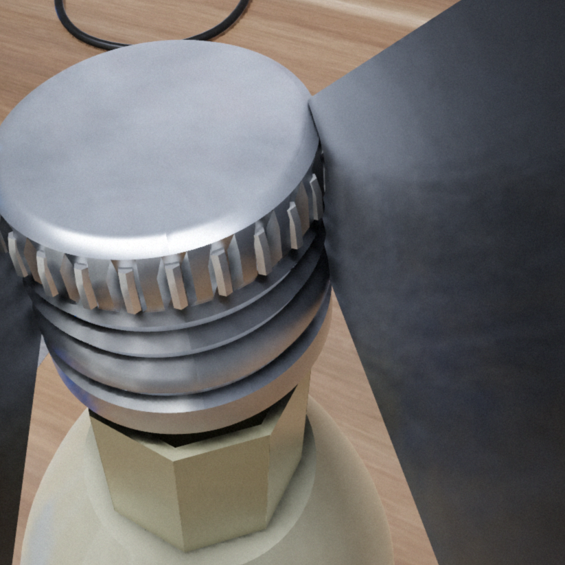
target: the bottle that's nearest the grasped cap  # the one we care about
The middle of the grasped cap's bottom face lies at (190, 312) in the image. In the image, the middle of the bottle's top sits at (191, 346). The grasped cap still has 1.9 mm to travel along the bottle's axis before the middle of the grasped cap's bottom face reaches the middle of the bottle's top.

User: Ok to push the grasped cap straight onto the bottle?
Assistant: Not yet. Swing the grasped cap's top 5° to the right and 3° toward the viewer, pivoting on its lower end. Move the grasped cap 3.5 mm toward the viewer. Then guide it straight on.
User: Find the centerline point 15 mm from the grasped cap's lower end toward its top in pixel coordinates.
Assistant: (171, 225)
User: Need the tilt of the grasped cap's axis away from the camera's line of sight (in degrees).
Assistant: 39°
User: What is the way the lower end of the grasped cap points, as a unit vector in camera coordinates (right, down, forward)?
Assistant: [0.13, 0.75, 0.65]
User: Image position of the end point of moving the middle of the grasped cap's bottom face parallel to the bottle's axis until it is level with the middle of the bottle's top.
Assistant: (191, 322)
